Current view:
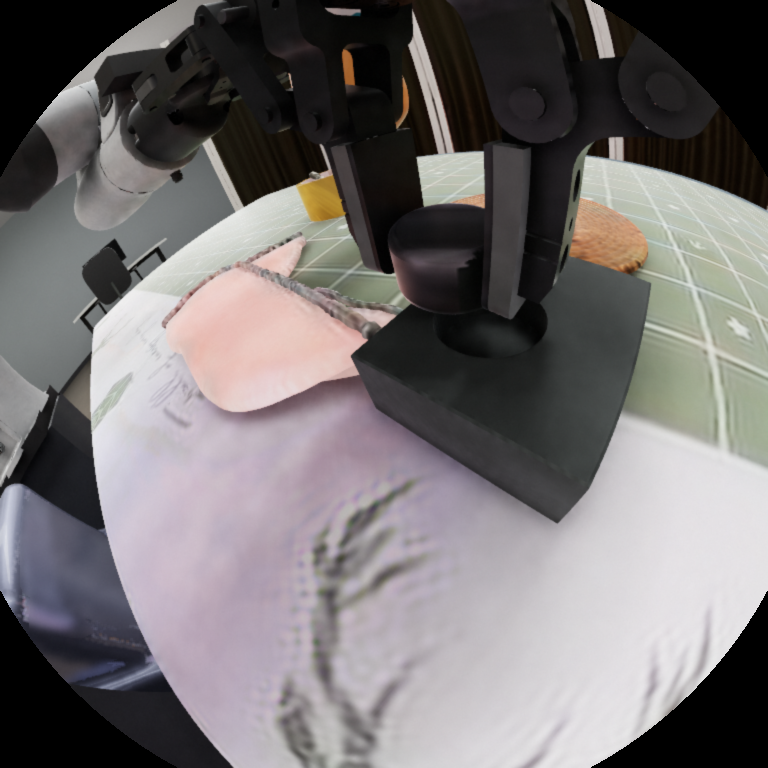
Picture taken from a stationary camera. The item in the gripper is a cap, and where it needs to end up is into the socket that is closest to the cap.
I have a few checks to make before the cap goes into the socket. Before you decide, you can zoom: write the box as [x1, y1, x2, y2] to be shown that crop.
[320, 150, 620, 450]
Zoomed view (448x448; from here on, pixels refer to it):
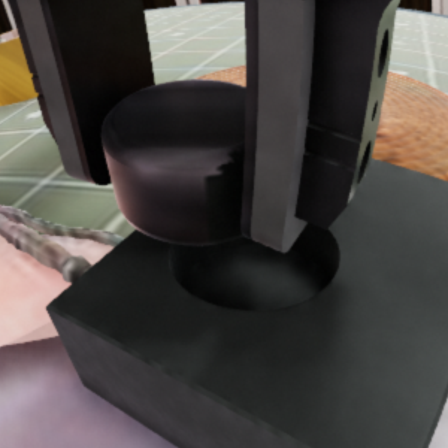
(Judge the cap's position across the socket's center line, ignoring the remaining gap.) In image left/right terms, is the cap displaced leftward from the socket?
Yes
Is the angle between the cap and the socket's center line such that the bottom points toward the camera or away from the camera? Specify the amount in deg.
away, 7.8°
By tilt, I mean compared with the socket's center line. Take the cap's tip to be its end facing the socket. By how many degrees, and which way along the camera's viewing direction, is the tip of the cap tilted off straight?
7.8° away from the camera
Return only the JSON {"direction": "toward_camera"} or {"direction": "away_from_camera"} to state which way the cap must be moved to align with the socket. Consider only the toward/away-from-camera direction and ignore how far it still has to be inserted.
{"direction": "toward_camera"}
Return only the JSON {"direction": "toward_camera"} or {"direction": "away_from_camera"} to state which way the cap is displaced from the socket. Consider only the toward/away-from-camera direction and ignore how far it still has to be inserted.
{"direction": "away_from_camera"}
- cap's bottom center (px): (197, 194)
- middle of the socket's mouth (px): (253, 248)
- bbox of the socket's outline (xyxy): [168, 202, 340, 310]
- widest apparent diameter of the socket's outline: 172 px
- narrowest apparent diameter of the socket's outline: 108 px
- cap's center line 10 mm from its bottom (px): (194, 149)
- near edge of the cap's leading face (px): (199, 251)
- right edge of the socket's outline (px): (337, 243)
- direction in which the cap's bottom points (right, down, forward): [0.21, 0.54, 0.82]
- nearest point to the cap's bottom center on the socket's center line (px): (251, 214)
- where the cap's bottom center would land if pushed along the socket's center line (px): (202, 226)
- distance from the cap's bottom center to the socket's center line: 12.2 mm
